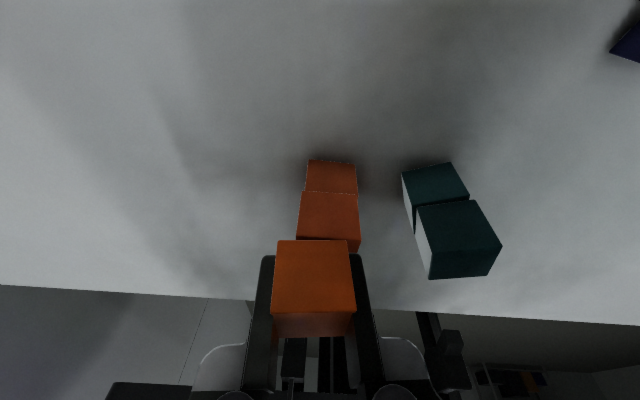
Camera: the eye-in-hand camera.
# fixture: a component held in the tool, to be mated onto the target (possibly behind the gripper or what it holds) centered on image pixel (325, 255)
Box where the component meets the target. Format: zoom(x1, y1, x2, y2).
zoom(250, 200, 440, 390)
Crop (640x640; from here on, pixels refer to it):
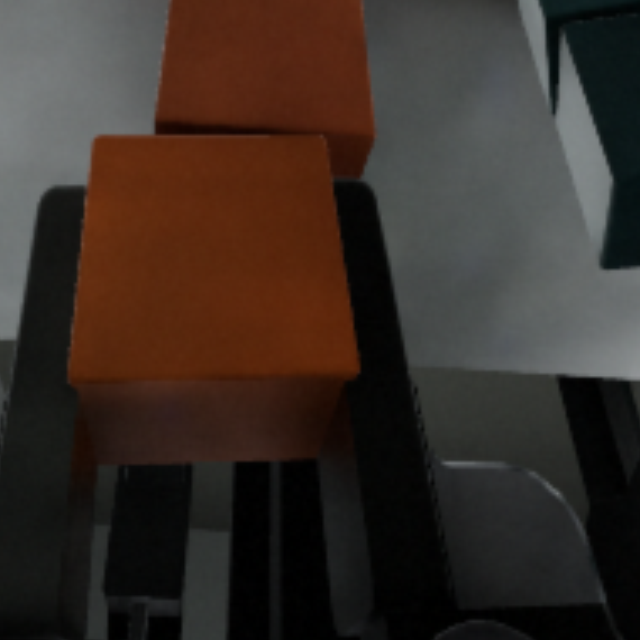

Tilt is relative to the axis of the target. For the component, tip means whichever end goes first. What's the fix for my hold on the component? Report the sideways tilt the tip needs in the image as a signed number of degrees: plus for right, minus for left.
5°

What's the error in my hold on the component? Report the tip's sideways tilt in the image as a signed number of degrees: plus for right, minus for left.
-5°
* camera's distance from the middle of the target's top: 10.1 cm
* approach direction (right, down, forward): [0.04, -0.72, 0.69]
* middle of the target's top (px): (255, 188)

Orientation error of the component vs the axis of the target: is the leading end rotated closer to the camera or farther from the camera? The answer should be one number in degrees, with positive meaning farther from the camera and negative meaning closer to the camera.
2
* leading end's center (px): (206, 194)
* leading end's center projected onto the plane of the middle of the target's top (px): (207, 175)
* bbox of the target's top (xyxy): [151, 120, 379, 243]
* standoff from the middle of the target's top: 0.0026 m

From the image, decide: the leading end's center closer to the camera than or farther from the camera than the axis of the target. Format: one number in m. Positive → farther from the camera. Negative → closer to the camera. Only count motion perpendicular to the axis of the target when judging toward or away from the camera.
-0.0024
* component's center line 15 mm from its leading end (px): (209, 318)
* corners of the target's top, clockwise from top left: (151, 120), (379, 136), (341, 243), (152, 230)
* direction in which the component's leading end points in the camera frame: [-0.05, -0.70, 0.71]
